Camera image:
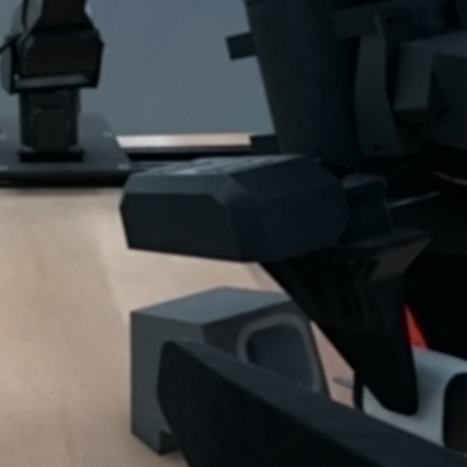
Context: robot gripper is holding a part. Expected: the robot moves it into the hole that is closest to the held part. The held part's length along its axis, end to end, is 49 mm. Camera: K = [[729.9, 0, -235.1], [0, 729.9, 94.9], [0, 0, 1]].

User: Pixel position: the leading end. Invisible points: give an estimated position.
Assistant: (336, 363)

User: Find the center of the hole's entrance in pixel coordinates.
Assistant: (279, 363)

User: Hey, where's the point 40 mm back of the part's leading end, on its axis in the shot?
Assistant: (447, 403)

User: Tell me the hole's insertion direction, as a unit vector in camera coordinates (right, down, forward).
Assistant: [-0.20, 0.16, 0.97]

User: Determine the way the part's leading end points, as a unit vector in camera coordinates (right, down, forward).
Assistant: [-0.23, 0.00, 0.97]

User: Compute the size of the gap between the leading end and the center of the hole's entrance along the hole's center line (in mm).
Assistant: 28.4 mm

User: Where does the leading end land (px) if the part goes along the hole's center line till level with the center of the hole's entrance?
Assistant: (276, 350)

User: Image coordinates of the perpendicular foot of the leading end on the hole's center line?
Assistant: (340, 377)

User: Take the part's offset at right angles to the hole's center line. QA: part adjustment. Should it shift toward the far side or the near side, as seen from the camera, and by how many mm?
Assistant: Far side, 2.2 mm

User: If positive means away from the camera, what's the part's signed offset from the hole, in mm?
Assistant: -2.2 mm

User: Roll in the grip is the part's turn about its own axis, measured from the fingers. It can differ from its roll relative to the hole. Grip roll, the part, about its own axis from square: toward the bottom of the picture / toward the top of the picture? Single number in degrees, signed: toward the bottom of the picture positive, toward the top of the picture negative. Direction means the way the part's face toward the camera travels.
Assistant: -13

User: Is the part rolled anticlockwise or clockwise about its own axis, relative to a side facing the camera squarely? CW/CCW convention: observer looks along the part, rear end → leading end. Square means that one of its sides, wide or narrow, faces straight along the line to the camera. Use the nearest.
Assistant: anticlockwise

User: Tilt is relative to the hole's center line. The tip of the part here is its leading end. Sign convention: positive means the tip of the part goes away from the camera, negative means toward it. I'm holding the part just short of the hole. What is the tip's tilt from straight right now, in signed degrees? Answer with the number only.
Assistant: -4

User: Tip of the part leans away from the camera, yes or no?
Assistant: No

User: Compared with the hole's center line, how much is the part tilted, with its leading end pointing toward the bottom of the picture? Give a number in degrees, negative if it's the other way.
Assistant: -9

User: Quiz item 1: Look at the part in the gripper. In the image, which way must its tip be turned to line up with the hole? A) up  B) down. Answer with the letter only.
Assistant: B
